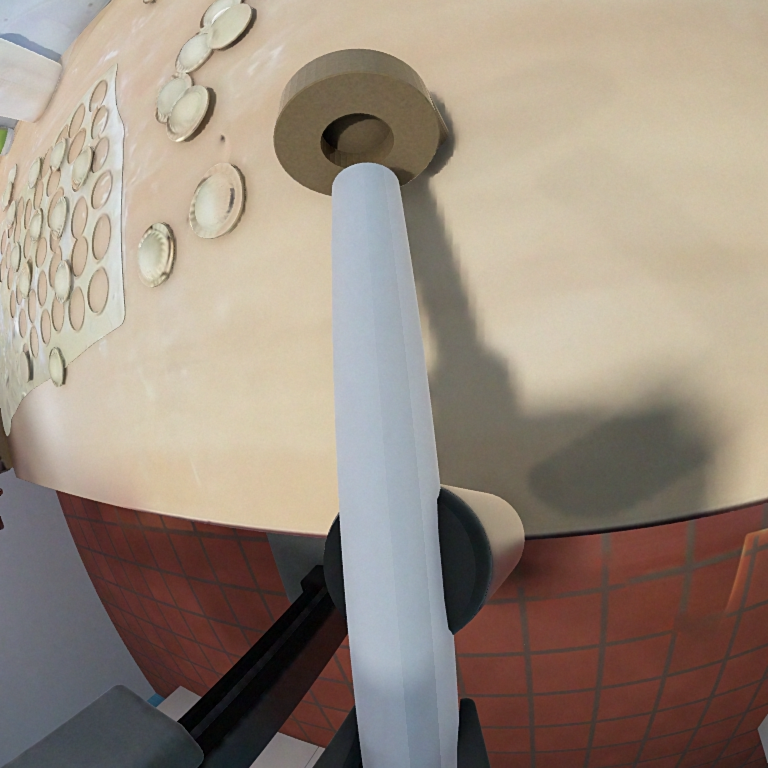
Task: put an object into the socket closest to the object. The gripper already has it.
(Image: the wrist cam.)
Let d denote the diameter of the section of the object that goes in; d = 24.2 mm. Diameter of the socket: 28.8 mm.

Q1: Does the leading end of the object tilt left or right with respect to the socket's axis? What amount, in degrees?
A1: right, 1°
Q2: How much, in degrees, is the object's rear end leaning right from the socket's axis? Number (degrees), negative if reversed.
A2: -1
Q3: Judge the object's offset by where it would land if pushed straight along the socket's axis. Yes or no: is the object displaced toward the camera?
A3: No
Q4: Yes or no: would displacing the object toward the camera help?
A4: Yes
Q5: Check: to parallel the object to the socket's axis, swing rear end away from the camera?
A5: yes
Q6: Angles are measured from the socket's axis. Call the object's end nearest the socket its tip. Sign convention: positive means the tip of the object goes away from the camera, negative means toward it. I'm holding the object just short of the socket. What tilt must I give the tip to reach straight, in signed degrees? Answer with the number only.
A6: -4
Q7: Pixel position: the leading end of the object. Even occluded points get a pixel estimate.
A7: (365, 188)
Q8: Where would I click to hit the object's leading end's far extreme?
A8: (367, 211)
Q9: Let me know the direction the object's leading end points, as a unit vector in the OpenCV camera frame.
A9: [-0.08, -0.93, 0.36]
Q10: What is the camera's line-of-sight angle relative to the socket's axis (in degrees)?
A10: 36°
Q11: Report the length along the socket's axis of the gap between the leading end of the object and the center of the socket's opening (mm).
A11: 24 mm
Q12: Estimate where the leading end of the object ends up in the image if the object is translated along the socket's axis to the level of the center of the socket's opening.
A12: (361, 150)
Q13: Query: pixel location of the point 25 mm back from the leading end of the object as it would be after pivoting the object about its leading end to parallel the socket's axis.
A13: (370, 239)
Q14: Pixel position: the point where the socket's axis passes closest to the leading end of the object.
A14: (360, 180)
